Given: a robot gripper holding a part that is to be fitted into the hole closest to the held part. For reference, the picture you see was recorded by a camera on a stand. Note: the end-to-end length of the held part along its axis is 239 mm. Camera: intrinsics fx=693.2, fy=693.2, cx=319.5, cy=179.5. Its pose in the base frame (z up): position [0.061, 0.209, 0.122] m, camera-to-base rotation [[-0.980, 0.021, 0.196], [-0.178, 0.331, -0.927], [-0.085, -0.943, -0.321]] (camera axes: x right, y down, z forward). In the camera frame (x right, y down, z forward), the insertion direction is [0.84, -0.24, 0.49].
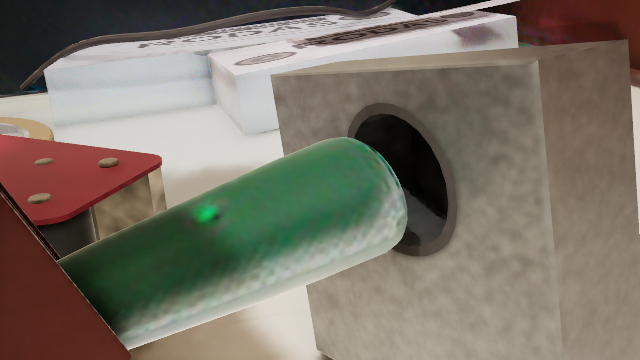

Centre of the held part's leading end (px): (371, 189)
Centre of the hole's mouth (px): (395, 181)
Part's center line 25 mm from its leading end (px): (280, 227)
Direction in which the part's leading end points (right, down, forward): [0.83, -0.33, 0.45]
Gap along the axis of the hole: 4.7 mm
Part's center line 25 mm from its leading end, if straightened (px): (279, 218)
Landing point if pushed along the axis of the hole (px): (387, 184)
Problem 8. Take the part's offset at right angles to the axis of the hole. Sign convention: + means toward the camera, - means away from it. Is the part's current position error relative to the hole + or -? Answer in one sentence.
The error is -.
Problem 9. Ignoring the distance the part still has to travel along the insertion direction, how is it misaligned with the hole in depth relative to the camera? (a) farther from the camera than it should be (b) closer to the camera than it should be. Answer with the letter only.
a
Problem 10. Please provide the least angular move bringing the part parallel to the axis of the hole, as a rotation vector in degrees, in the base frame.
[4, -4, 1]
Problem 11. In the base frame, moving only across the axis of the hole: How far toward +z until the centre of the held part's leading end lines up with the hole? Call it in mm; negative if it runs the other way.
1.7
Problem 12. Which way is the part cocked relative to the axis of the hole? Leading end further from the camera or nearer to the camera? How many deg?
3 degrees nearer
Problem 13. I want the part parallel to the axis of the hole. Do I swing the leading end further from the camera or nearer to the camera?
Further
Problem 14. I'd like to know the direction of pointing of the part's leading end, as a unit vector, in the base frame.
[-0.73, -0.67, 0.09]
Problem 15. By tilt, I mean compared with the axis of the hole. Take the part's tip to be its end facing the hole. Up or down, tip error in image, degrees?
Up 5°
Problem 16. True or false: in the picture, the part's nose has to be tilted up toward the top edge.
False
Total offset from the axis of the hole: 3.7 mm
